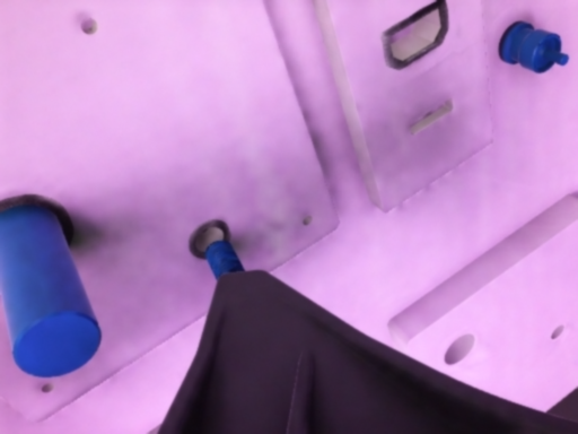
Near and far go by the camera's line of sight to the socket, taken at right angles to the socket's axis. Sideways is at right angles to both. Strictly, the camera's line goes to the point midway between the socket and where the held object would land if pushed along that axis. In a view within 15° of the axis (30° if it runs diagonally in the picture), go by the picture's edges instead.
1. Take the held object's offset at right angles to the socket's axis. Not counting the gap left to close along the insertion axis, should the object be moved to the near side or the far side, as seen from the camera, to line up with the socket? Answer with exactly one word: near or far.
near
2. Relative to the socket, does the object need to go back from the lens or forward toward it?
Forward toward the lens, 2 mm.
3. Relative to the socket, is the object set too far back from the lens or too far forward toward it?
Too far back from the lens, 2 mm.
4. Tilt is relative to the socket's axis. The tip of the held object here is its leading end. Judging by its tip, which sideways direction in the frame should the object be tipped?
Left
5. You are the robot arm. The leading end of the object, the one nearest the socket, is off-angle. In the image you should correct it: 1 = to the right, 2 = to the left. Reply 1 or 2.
2
